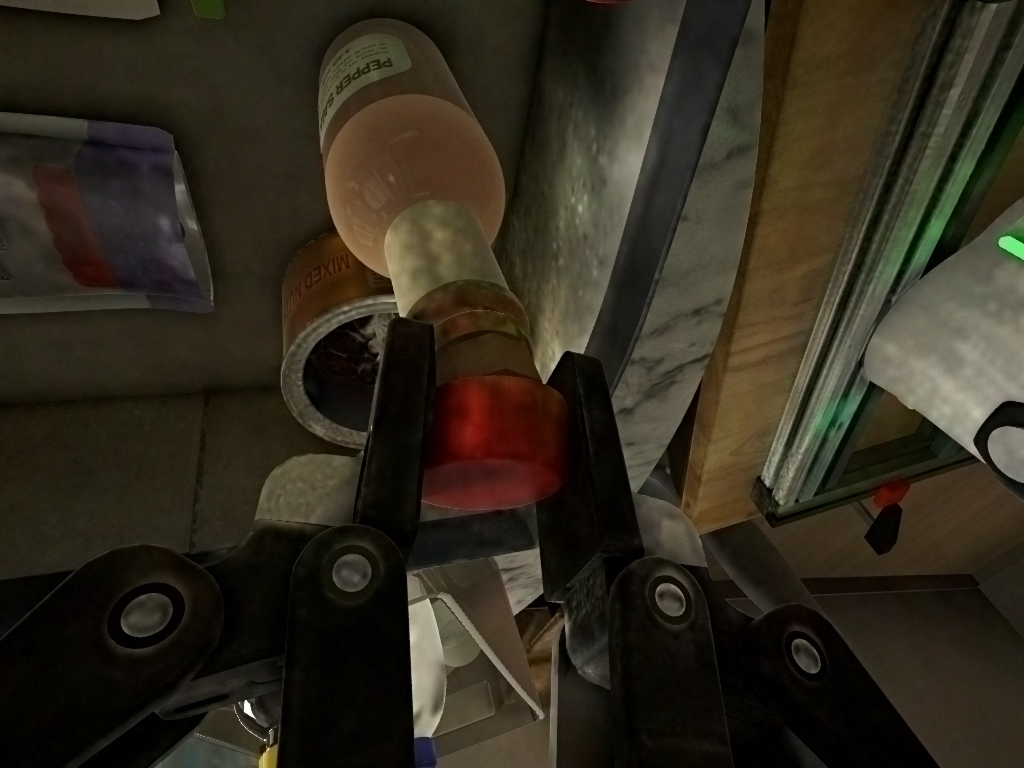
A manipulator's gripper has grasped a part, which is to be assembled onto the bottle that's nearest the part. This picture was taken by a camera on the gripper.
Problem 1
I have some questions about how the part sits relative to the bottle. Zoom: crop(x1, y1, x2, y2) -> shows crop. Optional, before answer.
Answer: crop(380, 320, 640, 580)
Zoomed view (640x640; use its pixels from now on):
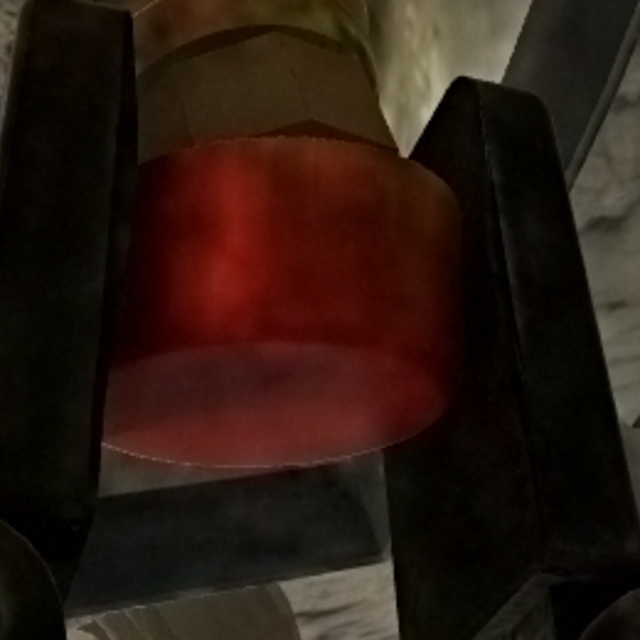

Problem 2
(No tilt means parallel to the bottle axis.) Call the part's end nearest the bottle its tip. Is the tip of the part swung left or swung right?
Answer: It's swung right.

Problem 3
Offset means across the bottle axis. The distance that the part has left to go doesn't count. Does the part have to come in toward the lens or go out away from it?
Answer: out

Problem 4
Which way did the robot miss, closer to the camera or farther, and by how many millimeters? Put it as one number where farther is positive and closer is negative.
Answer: -6.1 mm

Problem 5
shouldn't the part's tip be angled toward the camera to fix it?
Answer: no

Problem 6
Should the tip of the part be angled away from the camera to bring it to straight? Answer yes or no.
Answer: yes
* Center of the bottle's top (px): [280, 226]
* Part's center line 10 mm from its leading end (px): [271, 363]
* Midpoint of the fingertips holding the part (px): [261, 123]
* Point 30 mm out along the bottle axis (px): [402, 584]
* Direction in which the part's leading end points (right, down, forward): [-0.03, -0.85, 0.52]
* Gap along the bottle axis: 5.1 mm
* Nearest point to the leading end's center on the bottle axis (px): [297, 277]
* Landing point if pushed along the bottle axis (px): [252, 176]
